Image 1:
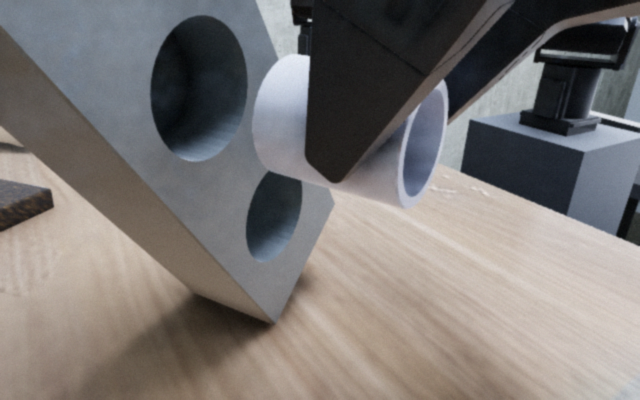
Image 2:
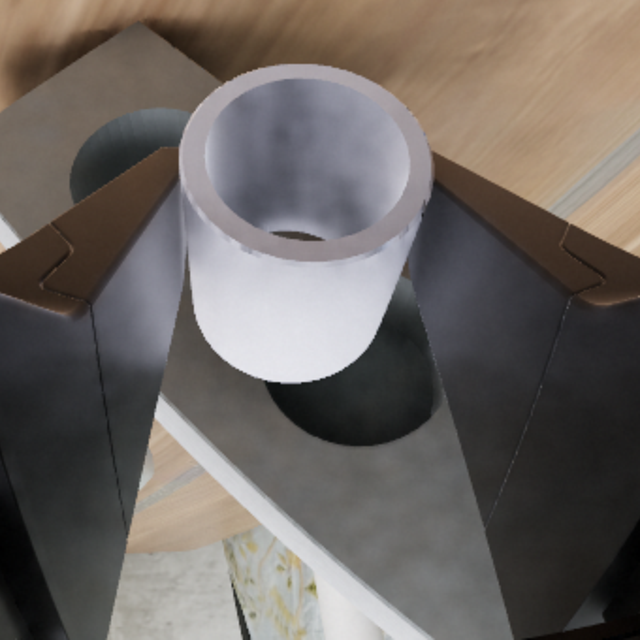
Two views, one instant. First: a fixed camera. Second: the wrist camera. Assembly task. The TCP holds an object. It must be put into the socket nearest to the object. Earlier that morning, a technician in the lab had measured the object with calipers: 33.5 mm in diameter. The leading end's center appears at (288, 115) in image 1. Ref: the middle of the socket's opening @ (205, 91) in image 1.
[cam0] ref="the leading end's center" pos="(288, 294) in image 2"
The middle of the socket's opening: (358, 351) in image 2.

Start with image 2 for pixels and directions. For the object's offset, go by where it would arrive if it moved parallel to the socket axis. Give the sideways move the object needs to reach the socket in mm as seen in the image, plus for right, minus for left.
+14.3 mm
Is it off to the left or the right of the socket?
left
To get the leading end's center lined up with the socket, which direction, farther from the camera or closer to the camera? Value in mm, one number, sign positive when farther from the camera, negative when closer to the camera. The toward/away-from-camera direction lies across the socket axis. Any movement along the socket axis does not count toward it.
-1.6
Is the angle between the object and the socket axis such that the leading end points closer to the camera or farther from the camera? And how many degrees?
1 degree closer
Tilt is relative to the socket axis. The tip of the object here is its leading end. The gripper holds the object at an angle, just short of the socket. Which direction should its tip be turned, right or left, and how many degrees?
Right, 3 degrees
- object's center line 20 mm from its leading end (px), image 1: (350, 128)
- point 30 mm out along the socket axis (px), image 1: (299, 107)
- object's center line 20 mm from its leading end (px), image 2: (297, 235)
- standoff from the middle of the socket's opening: 18.9 mm
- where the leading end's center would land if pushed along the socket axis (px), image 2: (287, 335)
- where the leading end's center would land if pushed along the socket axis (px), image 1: (235, 105)
